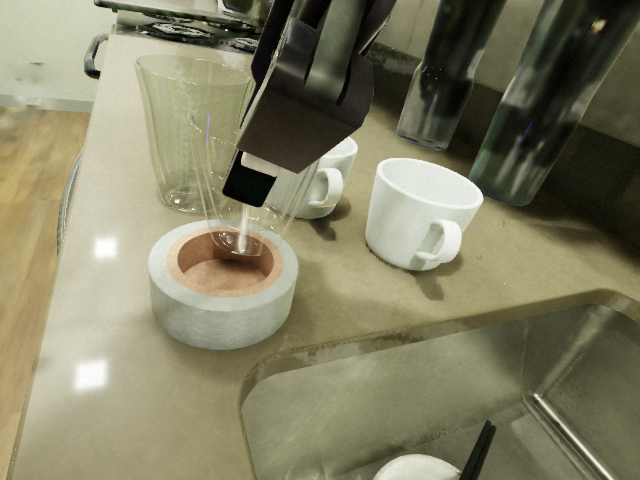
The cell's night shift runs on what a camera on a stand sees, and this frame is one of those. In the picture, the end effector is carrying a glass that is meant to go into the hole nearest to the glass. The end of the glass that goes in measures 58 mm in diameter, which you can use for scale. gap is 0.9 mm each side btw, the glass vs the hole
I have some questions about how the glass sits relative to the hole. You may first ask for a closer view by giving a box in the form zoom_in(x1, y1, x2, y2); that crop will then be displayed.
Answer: zoom_in(130, 170, 320, 360)
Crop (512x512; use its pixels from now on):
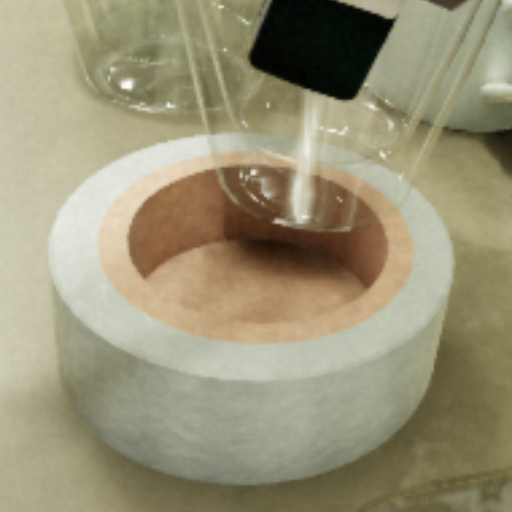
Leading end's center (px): (315, 178)
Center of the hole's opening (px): (262, 236)
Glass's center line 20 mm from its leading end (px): (322, 109)
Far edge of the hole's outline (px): (271, 165)
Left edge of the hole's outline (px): (128, 225)
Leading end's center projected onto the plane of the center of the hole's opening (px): (312, 203)
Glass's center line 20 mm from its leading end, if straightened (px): (323, 108)

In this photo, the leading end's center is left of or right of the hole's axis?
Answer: Right

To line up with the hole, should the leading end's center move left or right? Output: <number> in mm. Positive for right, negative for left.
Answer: -11.2

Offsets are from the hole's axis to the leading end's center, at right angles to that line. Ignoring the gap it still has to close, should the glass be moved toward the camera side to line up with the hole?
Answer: Yes

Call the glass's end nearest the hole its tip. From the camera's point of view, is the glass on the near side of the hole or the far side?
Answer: The far side.

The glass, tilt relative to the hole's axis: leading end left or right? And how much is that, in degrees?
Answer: 0 degrees
